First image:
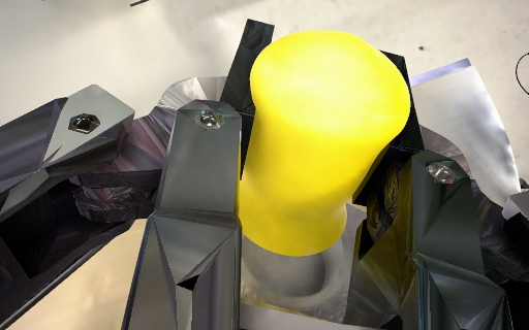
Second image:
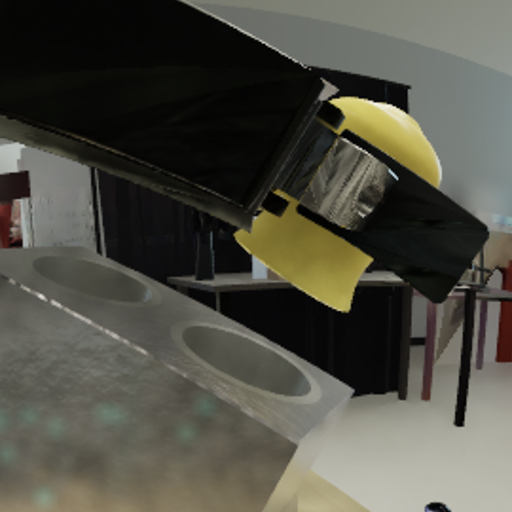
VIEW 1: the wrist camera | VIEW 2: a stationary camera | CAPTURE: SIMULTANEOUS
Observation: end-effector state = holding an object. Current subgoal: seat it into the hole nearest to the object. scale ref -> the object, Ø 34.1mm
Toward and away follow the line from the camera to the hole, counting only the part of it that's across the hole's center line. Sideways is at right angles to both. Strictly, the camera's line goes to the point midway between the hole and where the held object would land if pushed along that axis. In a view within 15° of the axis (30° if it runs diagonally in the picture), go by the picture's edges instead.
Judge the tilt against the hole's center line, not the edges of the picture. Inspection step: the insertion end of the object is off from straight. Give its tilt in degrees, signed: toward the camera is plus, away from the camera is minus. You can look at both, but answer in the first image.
9°
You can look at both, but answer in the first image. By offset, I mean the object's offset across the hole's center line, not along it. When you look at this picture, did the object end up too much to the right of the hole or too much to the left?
left
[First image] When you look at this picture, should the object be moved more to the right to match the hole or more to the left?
right
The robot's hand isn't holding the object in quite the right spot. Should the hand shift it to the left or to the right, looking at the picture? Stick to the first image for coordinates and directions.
It should shift it to the right.
